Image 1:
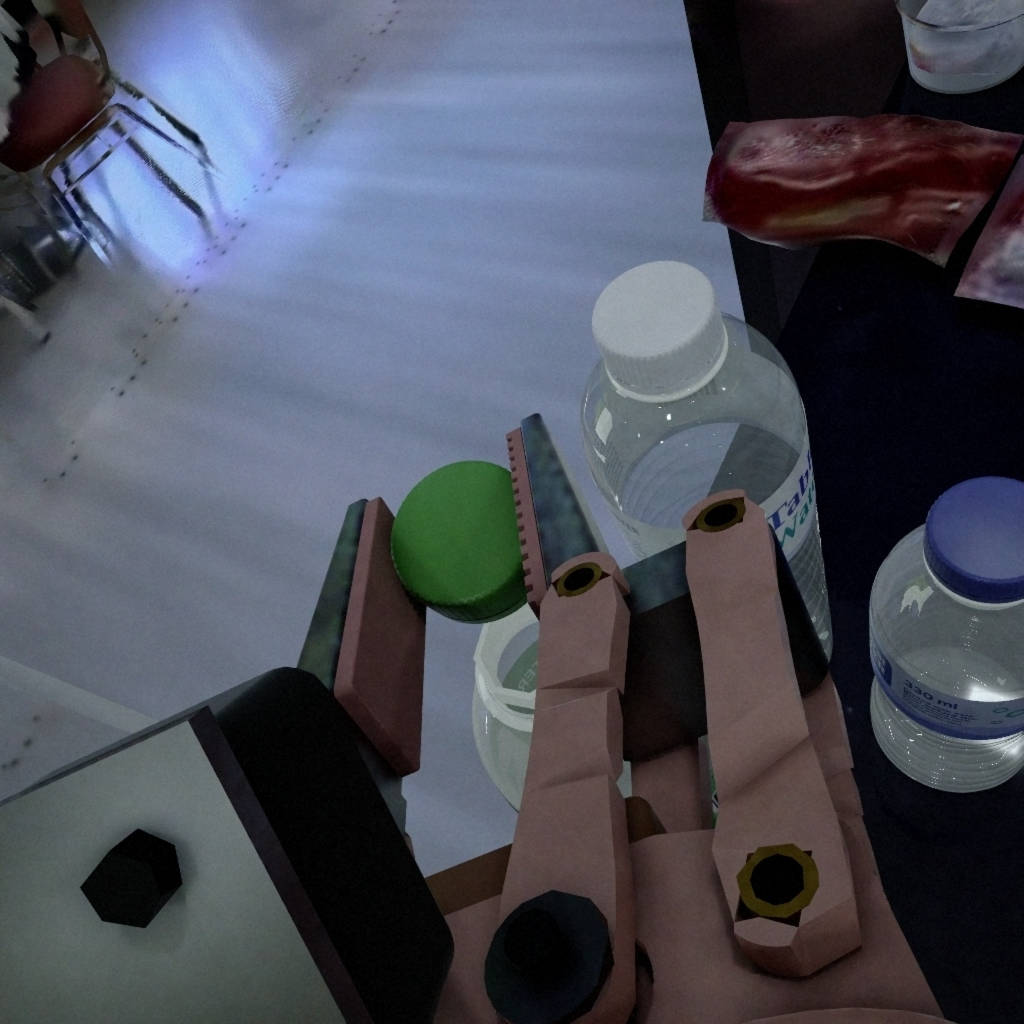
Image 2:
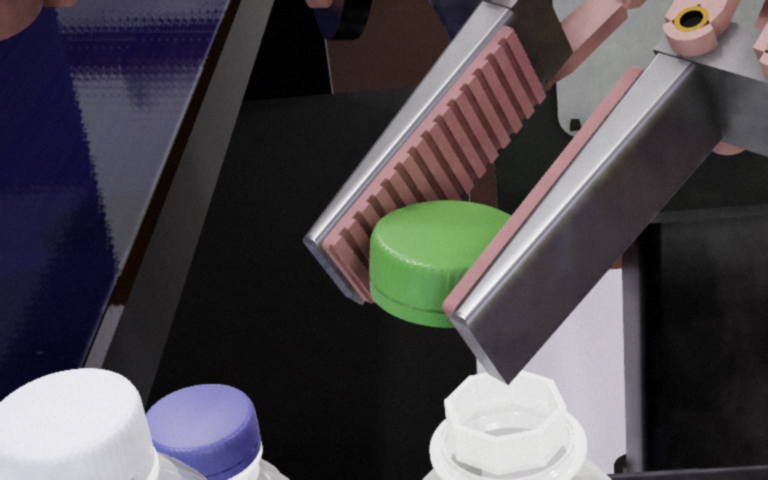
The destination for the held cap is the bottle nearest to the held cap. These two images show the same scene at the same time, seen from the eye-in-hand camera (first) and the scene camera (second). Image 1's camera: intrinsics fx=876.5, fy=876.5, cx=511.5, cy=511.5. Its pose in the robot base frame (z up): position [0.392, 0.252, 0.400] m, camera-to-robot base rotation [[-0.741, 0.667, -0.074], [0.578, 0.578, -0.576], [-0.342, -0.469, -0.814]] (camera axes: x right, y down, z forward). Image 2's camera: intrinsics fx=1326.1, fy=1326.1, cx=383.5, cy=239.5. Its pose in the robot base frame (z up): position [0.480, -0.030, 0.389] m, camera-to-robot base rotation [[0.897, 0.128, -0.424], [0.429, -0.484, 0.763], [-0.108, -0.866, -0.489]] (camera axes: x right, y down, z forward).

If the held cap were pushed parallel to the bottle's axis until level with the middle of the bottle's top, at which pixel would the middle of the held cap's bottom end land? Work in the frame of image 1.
(531, 607)
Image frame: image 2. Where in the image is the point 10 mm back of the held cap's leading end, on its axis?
(450, 239)
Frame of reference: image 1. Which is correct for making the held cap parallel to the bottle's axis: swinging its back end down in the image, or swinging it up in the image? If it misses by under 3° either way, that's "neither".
Up
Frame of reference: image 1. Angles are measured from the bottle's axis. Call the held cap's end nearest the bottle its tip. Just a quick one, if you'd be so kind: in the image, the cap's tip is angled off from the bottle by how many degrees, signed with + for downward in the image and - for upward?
-7°
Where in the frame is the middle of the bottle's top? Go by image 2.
(504, 403)
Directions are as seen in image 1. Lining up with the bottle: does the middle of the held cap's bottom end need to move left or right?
Left
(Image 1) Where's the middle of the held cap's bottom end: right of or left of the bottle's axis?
Right
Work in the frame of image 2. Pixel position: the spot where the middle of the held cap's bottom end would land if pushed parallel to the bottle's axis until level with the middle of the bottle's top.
(461, 415)
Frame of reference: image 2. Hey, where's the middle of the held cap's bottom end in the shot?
(449, 288)
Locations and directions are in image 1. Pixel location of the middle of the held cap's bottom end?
(482, 550)
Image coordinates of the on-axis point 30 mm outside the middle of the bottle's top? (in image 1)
(471, 590)
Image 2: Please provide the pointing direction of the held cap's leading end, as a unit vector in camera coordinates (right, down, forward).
[-0.01, 0.90, 0.44]
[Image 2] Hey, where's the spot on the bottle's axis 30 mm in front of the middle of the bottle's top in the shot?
(494, 272)
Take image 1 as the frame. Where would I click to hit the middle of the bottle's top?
(524, 646)
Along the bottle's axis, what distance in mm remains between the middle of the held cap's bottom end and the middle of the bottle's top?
29.0 mm
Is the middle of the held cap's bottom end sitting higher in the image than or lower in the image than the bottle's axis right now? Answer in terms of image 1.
Higher
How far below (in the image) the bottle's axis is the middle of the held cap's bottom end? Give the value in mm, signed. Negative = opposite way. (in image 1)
-8.7
